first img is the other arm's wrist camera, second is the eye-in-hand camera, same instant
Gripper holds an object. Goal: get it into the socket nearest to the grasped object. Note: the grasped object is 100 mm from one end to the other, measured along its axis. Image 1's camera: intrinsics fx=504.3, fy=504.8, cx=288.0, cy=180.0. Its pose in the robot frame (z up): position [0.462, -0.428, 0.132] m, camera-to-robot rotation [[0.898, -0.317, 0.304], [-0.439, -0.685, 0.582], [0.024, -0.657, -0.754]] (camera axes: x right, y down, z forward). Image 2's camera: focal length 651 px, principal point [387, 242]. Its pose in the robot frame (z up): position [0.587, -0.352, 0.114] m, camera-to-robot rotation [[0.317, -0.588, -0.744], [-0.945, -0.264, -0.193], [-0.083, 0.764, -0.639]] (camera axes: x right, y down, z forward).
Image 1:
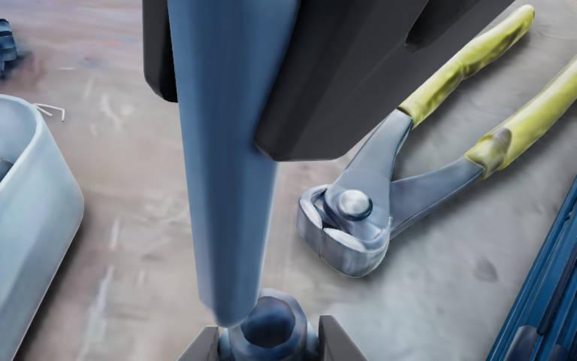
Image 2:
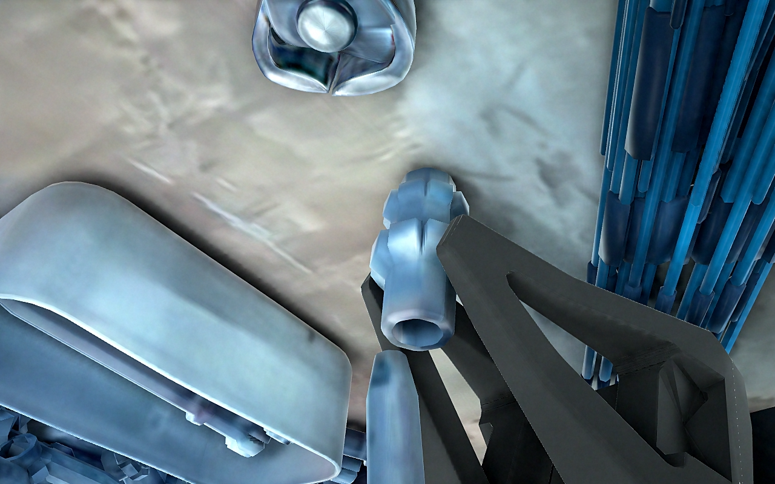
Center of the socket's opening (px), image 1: [267, 321]
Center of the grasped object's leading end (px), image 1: [228, 310]
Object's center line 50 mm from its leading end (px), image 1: [233, 130]
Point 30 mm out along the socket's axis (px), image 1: [266, 228]
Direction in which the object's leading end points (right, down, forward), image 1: [-0.10, 0.58, 0.81]
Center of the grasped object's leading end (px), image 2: [390, 358]
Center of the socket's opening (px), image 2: [417, 332]
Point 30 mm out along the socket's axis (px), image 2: [408, 478]
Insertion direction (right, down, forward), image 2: [0.08, -0.76, 0.64]
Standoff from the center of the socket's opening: 4 mm
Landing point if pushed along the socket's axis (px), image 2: [391, 343]
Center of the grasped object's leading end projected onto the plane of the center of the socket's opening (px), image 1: [230, 319]
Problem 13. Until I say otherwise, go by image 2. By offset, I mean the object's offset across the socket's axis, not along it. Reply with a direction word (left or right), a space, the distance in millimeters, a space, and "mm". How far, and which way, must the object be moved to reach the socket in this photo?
right 5 mm
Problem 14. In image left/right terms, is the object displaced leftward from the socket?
Yes
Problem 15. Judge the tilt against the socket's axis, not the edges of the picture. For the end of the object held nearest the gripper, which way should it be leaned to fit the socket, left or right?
left
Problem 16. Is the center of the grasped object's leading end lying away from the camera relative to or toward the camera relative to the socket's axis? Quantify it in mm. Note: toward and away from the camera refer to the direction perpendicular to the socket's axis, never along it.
Away, 5 mm
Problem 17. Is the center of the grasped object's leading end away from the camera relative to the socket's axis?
Yes
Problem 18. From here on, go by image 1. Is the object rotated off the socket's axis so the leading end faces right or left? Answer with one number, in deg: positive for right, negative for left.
-4
